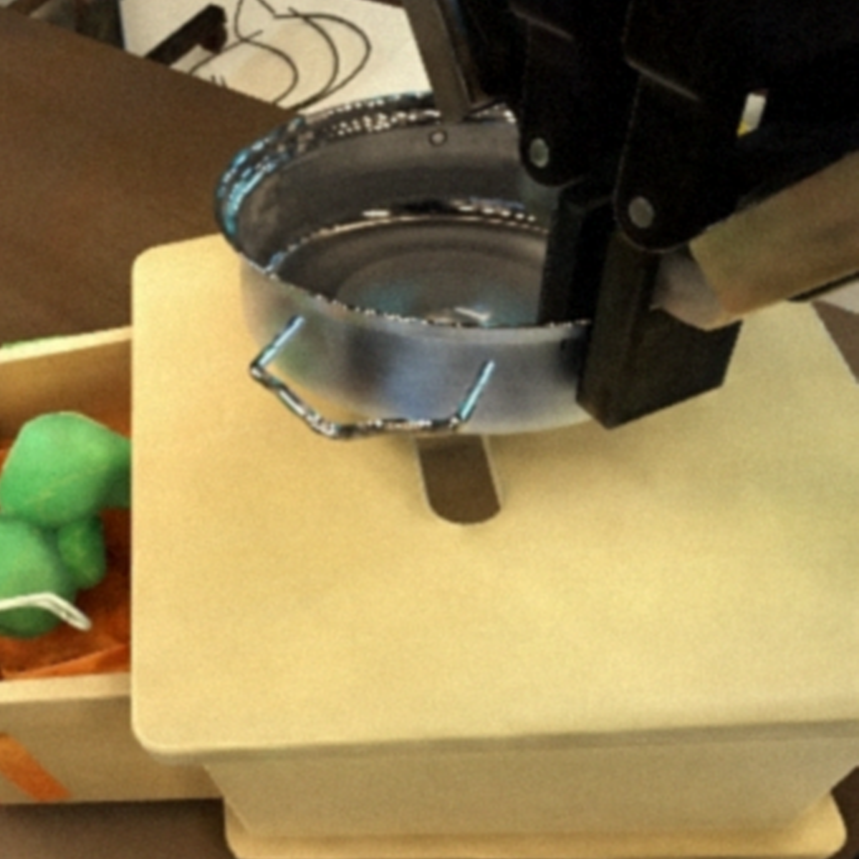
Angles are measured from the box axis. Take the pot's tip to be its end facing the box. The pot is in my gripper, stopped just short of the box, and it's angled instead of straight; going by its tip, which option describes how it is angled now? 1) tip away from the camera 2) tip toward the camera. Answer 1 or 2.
2
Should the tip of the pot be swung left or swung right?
It should be swung right.
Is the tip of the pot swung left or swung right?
It's swung left.
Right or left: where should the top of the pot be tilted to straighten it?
left
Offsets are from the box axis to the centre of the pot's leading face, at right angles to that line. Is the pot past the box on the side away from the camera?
Yes
